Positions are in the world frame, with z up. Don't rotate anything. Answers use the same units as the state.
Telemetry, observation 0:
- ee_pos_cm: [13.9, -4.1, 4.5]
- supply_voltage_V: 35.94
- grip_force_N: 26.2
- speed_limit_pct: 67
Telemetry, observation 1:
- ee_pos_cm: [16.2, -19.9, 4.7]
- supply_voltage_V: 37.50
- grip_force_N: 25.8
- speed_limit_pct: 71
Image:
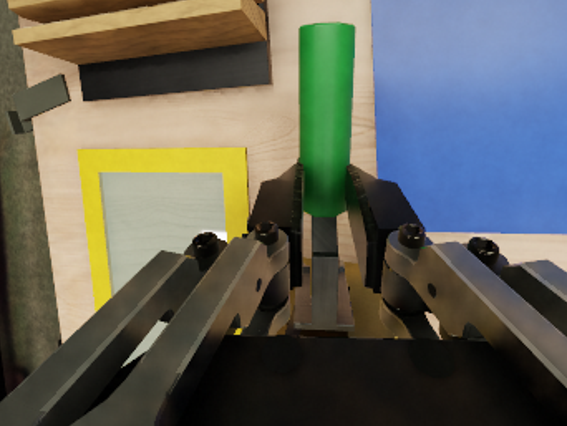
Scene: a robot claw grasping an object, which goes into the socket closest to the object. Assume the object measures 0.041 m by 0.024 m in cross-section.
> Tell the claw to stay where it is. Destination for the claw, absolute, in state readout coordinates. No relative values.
[16.2, -19.9, 4.7]

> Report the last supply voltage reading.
37.50 V
